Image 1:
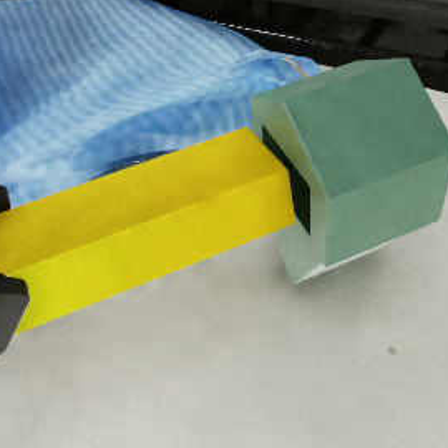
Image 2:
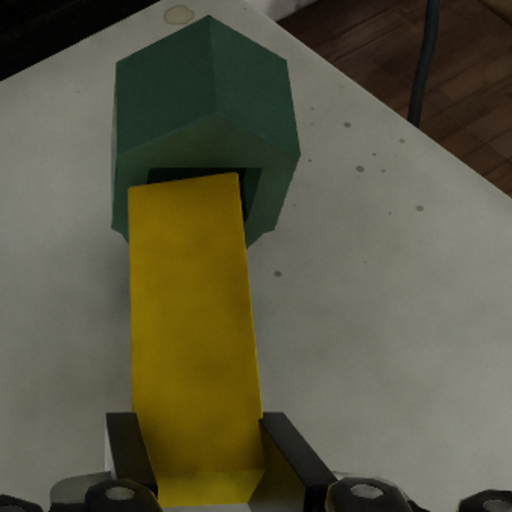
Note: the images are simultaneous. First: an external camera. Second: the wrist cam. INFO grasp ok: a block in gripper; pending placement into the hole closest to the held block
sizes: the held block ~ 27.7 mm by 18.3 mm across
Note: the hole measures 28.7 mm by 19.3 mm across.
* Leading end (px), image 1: [271, 172]
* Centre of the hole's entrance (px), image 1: [285, 178]
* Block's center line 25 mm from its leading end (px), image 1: [187, 203]
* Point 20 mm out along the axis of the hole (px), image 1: [218, 203]
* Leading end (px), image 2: [183, 203]
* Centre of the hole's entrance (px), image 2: [199, 195]
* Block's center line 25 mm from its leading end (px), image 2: [188, 278]
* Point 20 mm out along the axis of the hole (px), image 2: [204, 254]
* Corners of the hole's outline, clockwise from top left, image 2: [149, 167], [263, 167], [247, 221], [142, 221]
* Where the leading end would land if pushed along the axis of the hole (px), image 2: [183, 196]
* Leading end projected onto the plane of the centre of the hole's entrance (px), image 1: [278, 169]

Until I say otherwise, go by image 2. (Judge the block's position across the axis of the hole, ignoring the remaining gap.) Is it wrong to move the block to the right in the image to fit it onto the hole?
No

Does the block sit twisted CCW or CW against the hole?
It sits twisted 11° CCW.

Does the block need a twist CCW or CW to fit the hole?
It needs an 11° twist CW.

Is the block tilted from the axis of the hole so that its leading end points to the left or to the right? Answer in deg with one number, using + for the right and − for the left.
0

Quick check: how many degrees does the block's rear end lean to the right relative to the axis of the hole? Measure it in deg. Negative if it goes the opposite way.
0

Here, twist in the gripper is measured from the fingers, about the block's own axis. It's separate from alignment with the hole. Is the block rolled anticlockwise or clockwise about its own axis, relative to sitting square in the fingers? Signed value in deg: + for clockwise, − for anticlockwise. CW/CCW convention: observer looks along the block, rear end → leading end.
-11

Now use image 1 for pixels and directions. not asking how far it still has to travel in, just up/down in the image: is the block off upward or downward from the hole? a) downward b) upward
b

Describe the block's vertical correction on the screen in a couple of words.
Move it down

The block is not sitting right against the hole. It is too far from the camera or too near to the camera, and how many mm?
Too far from the camera, by 3 mm.
